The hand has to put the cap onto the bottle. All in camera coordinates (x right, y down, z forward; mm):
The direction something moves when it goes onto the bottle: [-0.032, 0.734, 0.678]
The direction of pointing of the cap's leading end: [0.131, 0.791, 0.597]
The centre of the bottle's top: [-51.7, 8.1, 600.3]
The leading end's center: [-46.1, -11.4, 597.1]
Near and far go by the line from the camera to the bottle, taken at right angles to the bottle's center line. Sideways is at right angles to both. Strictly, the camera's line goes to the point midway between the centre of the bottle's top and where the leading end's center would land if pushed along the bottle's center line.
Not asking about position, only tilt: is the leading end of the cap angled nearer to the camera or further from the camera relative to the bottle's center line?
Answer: nearer
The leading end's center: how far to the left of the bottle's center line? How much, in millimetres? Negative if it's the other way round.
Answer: -6.0
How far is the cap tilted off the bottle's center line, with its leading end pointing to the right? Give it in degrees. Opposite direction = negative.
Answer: +9
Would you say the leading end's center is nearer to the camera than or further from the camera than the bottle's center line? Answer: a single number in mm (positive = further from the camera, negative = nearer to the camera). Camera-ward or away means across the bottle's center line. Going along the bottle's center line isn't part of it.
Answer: +10.5
